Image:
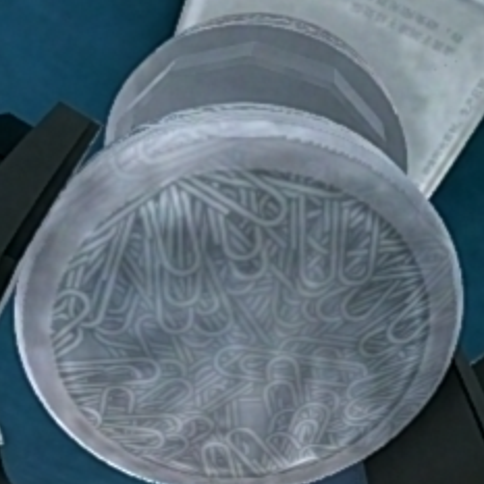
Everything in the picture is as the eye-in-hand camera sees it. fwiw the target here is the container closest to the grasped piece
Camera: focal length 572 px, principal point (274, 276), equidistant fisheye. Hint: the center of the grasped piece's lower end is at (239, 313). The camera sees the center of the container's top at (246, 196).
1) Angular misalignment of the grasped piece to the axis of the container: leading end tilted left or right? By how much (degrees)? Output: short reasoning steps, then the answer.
Leading end at (239, 313)
10 mm back along its center line: (243, 354)
If it were straight, that would be at (229, 365)
The difference has a component of 11.7 px right
At about 7.44 px/mm, that's 11.7 / 7.44 = 1.6 mm
Its rear end leans asin(1.6 / 10) = 9° that way, so its leading end points left
So: left, 9°
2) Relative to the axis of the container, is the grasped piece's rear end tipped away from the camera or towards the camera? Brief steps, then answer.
Leading end at (239, 313)
10 mm back along its center line: (243, 354)
If it were straight, that would be at (229, 365)
The difference has a component of 10.9 px towards the camera
At about 4.72 px/mm, that's 10.9 / 4.72 = 2.3 mm
Its rear end leans asin(2.3 / 10) = 13° that way, so its leading end points away from the camera
So: towards
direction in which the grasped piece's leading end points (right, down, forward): [-0.11, -0.50, 0.86]
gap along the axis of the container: 31.0 mm
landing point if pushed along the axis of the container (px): (262, 197)
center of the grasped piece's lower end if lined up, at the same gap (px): (219, 311)
